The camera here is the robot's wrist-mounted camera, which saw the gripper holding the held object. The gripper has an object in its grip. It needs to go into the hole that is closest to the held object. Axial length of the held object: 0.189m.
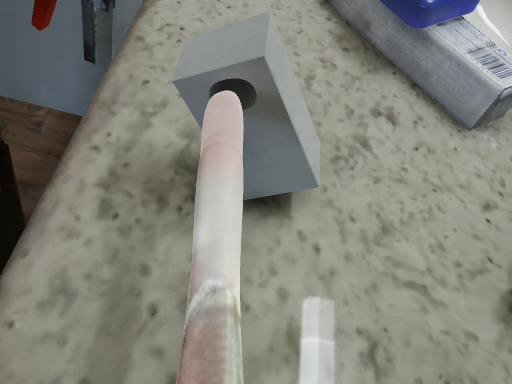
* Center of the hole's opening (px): (232, 95)
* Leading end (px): (224, 96)
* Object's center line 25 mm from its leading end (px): (221, 150)
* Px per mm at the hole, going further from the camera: 2.5
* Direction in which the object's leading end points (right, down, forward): [-0.01, -0.72, 0.69]
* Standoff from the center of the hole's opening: 0.7 mm
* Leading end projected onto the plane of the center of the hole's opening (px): (224, 95)

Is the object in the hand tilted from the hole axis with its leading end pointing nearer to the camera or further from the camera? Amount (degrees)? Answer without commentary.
5° further

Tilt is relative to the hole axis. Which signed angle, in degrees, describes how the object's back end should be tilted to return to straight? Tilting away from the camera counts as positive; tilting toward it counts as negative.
+5°

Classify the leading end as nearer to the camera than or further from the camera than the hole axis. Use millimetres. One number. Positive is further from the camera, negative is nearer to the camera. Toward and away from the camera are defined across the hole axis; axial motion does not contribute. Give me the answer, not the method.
0.6
